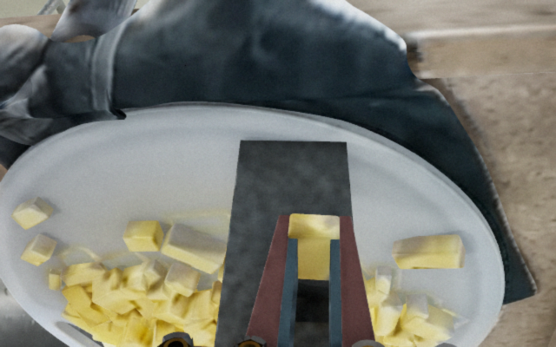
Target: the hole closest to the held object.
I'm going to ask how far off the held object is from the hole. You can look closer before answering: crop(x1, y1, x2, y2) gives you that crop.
crop(210, 187, 370, 347)
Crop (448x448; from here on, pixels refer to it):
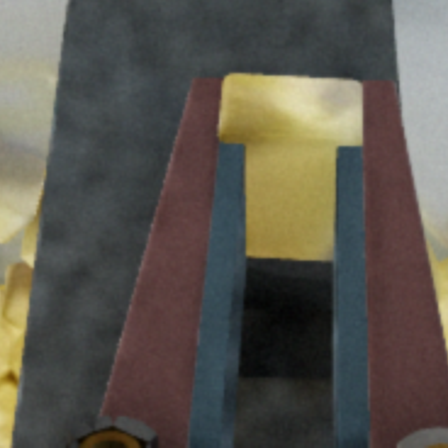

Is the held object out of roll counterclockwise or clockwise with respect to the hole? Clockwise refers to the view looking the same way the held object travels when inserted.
clockwise

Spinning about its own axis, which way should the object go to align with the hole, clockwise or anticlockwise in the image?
It should go anticlockwise.

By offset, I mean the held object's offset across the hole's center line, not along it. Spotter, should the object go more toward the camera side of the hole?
Yes

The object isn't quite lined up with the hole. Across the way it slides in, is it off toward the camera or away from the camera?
away

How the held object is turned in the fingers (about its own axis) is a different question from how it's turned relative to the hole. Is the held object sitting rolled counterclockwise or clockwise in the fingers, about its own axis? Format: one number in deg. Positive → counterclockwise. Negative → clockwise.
0

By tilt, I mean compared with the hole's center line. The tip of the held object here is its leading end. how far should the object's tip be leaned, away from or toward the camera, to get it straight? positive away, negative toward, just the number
+14°

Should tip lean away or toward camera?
away

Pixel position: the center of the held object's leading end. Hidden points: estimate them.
(286, 227)

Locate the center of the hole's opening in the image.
(280, 316)

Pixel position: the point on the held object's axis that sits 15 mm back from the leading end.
(290, 133)

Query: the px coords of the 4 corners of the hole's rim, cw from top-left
(196, 257), (363, 261), (370, 380), (191, 375)

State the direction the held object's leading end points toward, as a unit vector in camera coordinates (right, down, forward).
[-0.01, 0.86, 0.51]

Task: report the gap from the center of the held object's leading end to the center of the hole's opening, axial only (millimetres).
6.3 mm

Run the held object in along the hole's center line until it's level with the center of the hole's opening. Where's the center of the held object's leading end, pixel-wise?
(284, 256)
